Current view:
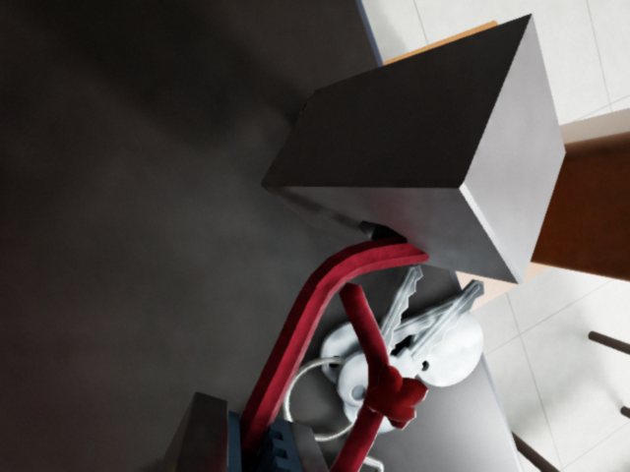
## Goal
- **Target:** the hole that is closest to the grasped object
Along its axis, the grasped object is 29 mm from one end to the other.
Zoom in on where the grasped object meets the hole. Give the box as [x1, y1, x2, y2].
[200, 150, 510, 460]
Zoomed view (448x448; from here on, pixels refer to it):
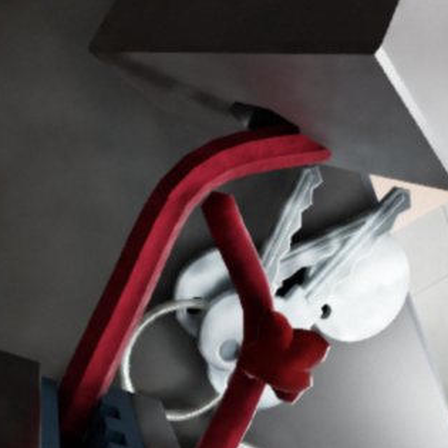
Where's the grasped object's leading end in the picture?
(179,180)
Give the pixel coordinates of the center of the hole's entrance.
(264,123)
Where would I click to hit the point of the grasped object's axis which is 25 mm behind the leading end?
(87,374)
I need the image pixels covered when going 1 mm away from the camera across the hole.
2.5
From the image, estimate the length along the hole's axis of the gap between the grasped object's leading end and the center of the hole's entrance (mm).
12 mm
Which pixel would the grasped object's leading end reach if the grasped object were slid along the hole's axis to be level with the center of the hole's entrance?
(218,100)
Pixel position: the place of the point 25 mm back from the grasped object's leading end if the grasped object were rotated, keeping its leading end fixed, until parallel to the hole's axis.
(82,380)
